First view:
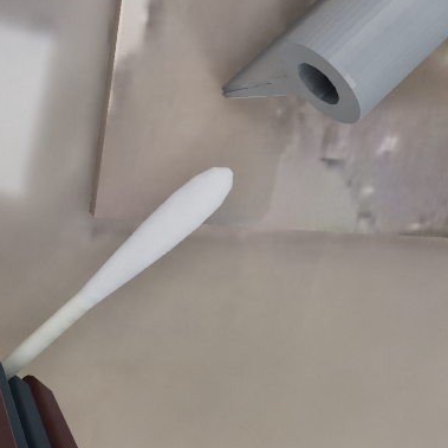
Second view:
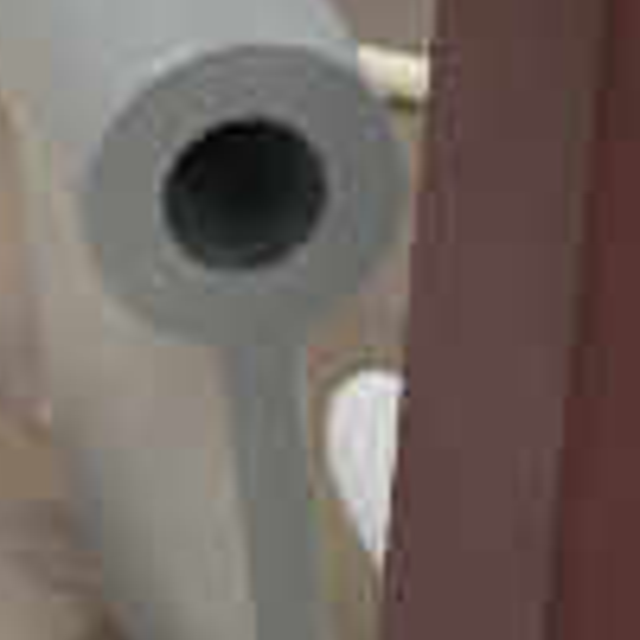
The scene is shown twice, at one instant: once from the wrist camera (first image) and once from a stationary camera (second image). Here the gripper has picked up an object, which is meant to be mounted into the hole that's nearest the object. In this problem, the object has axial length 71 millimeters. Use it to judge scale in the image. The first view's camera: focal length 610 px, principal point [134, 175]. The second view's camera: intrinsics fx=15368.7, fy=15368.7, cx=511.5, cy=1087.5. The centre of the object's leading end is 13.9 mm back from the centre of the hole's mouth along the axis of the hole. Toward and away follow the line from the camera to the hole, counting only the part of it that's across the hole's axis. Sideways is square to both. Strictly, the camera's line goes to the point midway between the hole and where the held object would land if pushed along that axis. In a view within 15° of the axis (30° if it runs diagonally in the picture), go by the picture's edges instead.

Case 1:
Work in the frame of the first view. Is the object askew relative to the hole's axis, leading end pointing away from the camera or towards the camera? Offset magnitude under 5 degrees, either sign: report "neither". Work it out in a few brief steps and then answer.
Leading end at [230, 170]
30 mm back along its center line: [35, 344]
If it were straight, that would be at [37, 350]
The difference has a component of 2.4 px away from the camera
At about 1.98 px/mm, that's 2.4 / 1.98 = 1.2 mm
Its back end leans asin(1.2 / 30) = 2° that way, so its leading end points towards the camera
=> neither
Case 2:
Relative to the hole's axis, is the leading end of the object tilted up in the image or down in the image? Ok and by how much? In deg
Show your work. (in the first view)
Leading end at [230, 170]
30 mm back along its center line: [35, 344]
If it were straight, that would be at [37, 350]
The difference has a component of 6.3 px up in the image
At about 8.87 px/mm, that's 6.3 / 8.87 = 0.7 mm
Its back end leans asin(0.7 / 30) = 1° that way, so its leading end points down in the image
=> 1 degree down
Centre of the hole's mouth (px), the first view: [317, 84]
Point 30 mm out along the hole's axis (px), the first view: [125, 263]
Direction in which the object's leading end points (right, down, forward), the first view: [0.75, -0.66, 0.04]
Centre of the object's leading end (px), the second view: [364, 396]
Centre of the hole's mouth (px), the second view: [245, 195]
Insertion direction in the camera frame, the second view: [-0.24, -0.46, 0.85]
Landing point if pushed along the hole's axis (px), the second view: [277, 237]
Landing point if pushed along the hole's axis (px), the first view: [314, 91]
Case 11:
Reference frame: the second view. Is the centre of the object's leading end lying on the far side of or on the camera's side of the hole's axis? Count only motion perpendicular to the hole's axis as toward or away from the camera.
Far side
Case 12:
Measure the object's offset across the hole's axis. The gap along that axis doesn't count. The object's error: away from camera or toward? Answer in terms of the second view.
Away from the camera.
